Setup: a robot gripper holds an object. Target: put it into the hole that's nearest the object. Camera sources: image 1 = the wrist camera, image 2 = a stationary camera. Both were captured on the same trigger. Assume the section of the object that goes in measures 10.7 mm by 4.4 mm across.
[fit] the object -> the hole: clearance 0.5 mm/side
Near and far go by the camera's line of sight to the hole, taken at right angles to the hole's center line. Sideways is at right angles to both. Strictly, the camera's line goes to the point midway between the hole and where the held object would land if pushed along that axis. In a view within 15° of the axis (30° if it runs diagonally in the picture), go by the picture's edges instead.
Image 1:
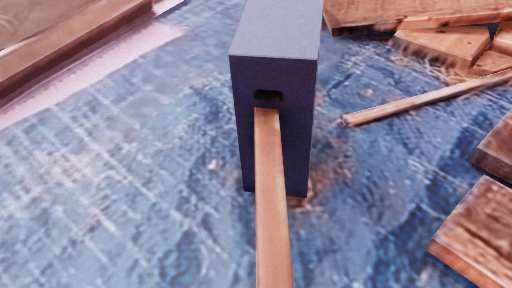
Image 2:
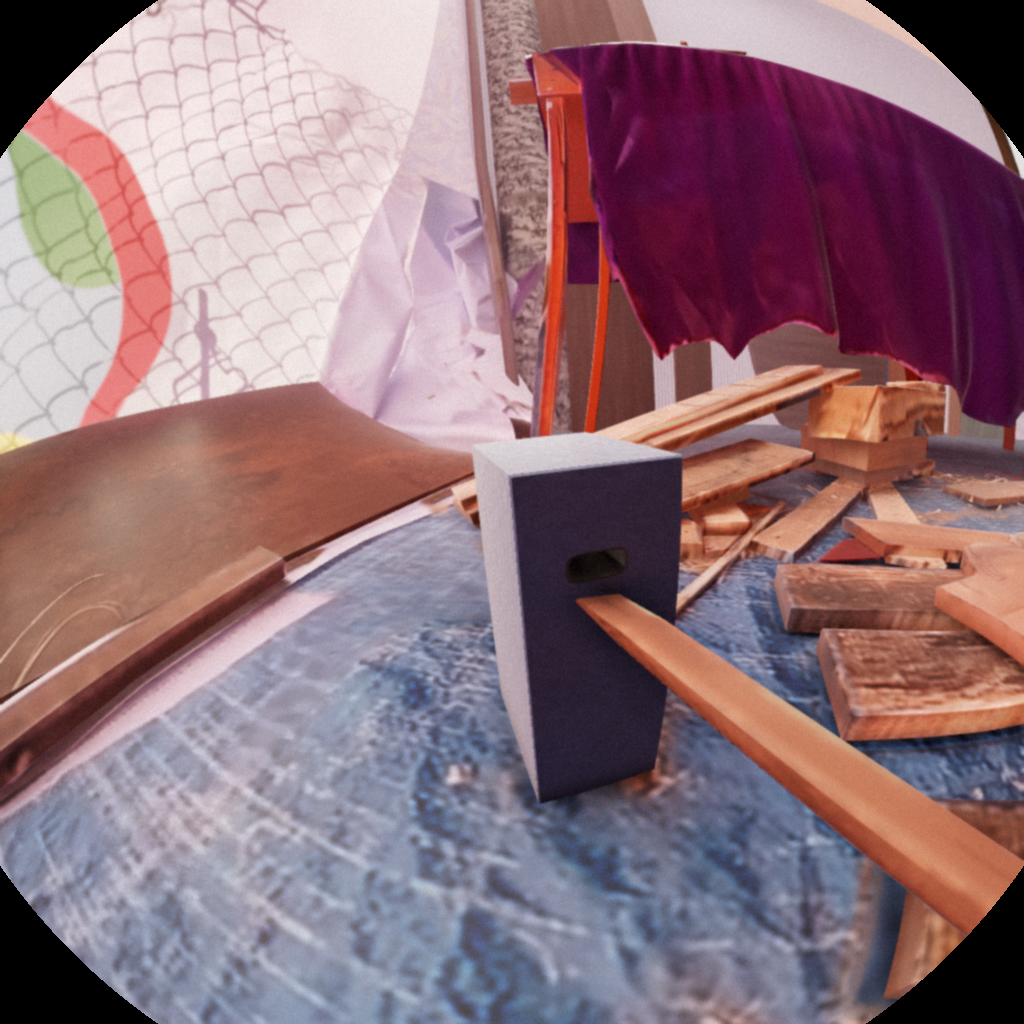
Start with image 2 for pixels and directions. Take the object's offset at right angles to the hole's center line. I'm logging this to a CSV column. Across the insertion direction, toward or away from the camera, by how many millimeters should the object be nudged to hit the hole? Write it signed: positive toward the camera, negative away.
4.2

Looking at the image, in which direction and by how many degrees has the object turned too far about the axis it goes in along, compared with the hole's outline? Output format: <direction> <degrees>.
clockwise 11.9

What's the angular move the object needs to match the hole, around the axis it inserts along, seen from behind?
11.9 degrees counterclockwise

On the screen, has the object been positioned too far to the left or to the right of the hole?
It has been positioned too far to the left.

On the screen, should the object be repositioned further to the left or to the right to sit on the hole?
It should be repositioned further to the right.

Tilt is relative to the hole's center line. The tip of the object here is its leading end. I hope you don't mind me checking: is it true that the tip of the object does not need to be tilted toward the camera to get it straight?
Yes

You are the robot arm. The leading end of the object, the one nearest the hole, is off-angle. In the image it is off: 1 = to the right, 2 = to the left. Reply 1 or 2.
2

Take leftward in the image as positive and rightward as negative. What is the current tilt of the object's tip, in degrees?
5.7°

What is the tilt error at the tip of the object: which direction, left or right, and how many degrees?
Left, 5.7°
